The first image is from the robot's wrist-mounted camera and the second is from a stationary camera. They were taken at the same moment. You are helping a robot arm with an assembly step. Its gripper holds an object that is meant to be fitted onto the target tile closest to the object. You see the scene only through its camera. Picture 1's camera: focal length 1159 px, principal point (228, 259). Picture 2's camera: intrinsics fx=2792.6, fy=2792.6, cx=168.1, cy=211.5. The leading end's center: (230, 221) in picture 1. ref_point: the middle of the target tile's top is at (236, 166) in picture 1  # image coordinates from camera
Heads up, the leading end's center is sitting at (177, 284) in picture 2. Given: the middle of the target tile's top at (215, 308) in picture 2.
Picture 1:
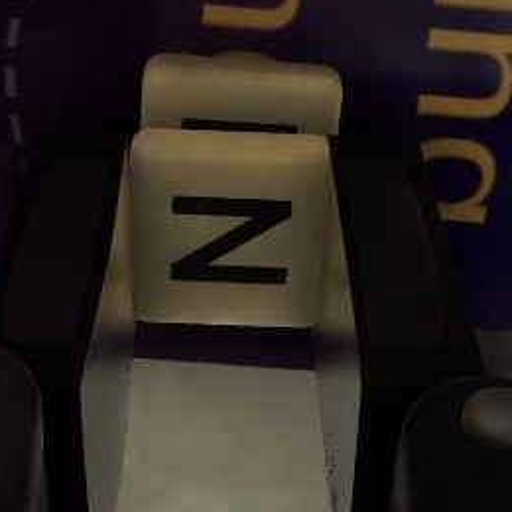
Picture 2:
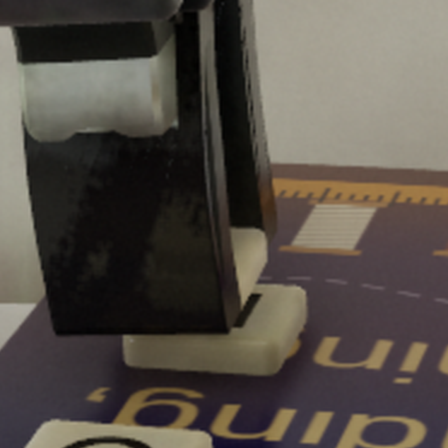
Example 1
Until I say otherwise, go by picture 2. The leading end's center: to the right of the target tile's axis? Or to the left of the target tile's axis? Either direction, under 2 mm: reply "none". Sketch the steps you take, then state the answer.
Leading end at (177, 284), target tile at (215, 308)
Gap along the axis ≈ 2.7 mm
Pushed straight on, it lands at (178, 305)
Its miss has a component of 37.0 px to the left
Scale that way ≈ 8.17 px/mm
Offset = 37.0 / 8.17 = 4.5 mm
Final answer: left
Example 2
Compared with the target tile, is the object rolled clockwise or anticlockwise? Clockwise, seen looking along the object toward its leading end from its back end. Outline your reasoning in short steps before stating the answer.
Across its leading end, its midline runs from (101, 281) to (254, 287)
Matched to the target tile, that would run from (102, 280) to (254, 288)
So it's rolled about 2° anticlockwise
Final answer: anticlockwise
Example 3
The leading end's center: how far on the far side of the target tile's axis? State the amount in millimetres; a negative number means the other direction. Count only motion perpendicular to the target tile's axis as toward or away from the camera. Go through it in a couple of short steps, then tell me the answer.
Picture 2: leading end at (177, 284), target tile at (215, 308)
Picture 1: leading end at (230, 221), target tile at (236, 166)
Let g be the gap along the axis, d the offset away from picture 2's camera, and s the offset to the right in picture 2
s ≈ -4.5 mm
In picture 2 it looks 3.1 mm out along the axis: 0.93 g + 0.38 d = 3.1
In picture 1 it looks -0.7 mm across the axis (right is positive): -0.98 d - 0.17 s = -0.7
Solving: g = 2.7 mm, d = 1.5 mm
Final answer: +1.5
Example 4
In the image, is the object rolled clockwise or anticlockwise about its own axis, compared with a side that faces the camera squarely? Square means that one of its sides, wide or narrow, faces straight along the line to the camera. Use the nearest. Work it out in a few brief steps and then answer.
Across its leading end, its midline runs from (101, 281) to (254, 287)
Square to the camera, that would run from (99, 288) to (256, 280)
So it's rolled about 14° clockwise
Final answer: clockwise
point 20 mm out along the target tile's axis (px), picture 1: (237, 260)
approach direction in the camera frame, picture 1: [0.00, -0.46, 0.89]
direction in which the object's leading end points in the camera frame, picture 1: [0.01, -0.47, 0.88]
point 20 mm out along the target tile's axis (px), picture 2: (210, 153)
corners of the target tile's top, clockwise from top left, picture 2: (159, 275), (309, 284), (276, 343), (118, 334)
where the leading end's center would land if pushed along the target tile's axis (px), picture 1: (230, 209)
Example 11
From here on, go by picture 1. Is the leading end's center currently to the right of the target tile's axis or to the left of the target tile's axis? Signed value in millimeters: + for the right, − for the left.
-0.7
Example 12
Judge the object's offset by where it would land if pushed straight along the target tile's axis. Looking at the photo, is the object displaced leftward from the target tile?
Yes
